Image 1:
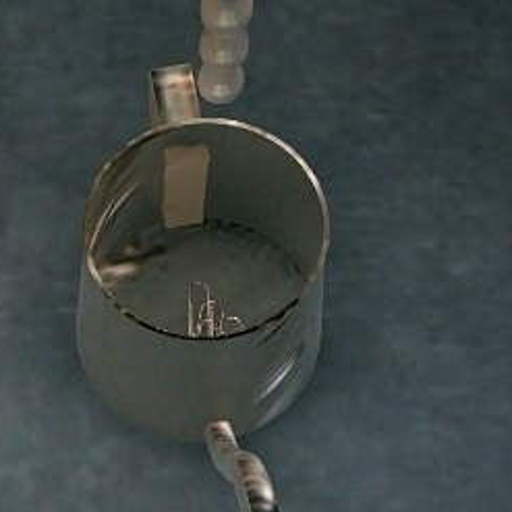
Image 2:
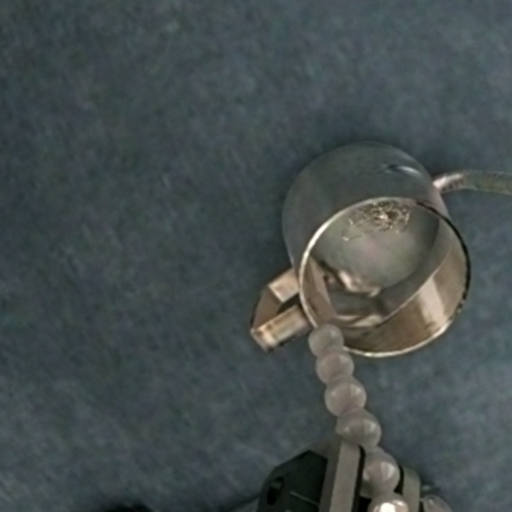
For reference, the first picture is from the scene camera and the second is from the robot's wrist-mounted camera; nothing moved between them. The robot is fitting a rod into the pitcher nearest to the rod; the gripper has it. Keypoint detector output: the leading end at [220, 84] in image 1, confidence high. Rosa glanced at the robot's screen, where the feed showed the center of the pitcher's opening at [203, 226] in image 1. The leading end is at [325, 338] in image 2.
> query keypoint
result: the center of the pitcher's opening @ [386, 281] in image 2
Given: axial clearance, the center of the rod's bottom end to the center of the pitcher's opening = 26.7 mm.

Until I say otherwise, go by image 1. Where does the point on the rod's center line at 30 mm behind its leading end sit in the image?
[226, 20]
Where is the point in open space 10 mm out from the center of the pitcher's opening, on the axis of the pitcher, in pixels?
[205, 208]
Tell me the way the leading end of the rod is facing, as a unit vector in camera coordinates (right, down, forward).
[0.14, 0.18, 0.97]
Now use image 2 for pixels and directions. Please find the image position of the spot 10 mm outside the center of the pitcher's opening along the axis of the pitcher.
[391, 293]
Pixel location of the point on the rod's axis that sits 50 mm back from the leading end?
[358, 430]
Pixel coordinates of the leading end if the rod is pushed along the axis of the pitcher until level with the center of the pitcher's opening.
[320, 301]
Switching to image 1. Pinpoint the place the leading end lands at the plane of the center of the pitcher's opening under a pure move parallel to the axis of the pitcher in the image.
[215, 140]
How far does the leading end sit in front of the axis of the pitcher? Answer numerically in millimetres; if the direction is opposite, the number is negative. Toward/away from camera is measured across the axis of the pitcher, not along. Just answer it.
-24.9
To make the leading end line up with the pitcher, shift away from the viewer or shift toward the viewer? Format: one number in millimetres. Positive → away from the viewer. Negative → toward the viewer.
-24.9
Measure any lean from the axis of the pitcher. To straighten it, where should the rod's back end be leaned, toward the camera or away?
It should be leaned away from the camera.
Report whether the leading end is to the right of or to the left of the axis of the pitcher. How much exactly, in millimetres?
Right, 1.4 mm
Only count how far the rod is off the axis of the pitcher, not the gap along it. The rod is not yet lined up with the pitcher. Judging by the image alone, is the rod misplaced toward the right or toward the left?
Toward the right
